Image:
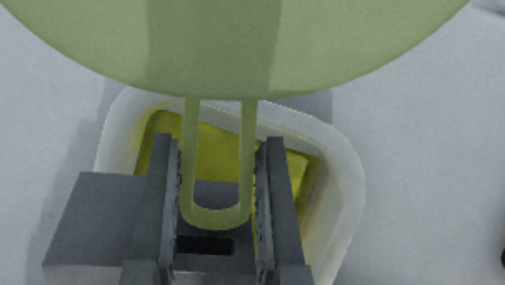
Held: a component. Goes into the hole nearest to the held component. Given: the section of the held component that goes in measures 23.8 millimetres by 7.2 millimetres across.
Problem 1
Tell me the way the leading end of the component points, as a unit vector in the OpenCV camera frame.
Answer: [-0.04, 0.71, 0.70]

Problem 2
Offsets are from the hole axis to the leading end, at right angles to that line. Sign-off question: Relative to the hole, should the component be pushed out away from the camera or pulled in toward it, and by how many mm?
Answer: In toward the camera, 8.6 mm

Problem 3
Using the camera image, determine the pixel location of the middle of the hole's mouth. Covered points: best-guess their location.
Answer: (198, 244)

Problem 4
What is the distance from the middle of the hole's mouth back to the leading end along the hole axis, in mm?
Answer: 1.8 mm

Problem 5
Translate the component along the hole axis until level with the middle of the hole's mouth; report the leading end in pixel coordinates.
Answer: (214, 227)

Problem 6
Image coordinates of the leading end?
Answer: (214, 224)

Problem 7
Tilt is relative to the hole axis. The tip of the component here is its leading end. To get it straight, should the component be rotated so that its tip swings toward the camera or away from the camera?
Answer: Toward the camera

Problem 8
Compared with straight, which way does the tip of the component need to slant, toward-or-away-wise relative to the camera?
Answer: Toward the camera

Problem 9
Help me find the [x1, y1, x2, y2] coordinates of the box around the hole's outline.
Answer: [159, 233, 235, 256]

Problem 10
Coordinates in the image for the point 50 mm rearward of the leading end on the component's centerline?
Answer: (220, 101)

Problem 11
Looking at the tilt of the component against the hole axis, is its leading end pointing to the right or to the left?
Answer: Right

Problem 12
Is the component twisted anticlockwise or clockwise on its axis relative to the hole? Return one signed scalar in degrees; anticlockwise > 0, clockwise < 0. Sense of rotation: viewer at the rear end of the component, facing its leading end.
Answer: -1
